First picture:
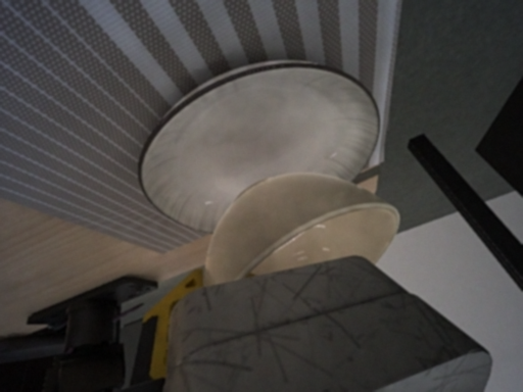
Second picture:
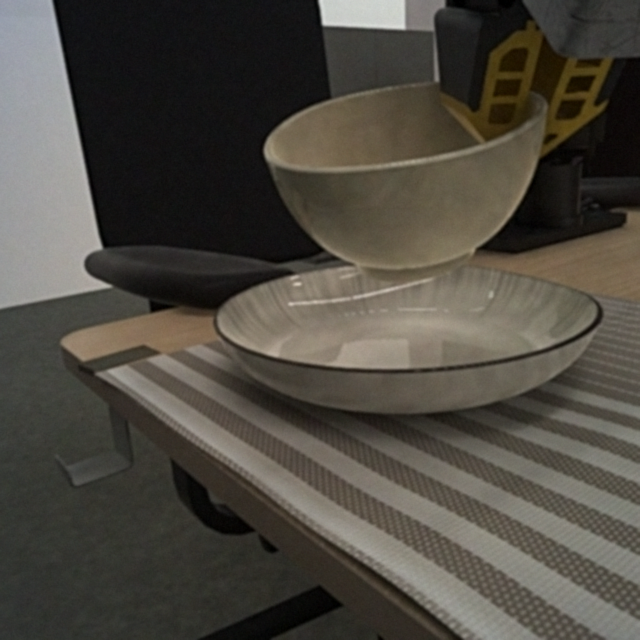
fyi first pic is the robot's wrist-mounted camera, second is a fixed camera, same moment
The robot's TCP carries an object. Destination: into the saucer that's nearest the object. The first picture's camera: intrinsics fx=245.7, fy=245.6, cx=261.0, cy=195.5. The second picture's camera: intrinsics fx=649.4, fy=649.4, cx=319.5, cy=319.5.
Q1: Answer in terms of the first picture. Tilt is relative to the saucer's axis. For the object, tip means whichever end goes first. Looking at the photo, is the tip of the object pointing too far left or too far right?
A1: It's pointing too far left.

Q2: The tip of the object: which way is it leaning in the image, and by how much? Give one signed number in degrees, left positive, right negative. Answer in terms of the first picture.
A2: 14°

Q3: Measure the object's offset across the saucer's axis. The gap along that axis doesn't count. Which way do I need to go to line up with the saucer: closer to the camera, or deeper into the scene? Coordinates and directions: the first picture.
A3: Closer to the camera.

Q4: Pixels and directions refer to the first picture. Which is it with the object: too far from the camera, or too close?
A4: Too far from the camera, 2 mm.

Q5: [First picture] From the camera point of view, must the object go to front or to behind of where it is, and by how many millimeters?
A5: To front, 2 mm

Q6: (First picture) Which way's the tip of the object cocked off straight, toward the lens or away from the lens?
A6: Away

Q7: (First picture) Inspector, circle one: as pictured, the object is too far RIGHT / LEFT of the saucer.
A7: Left
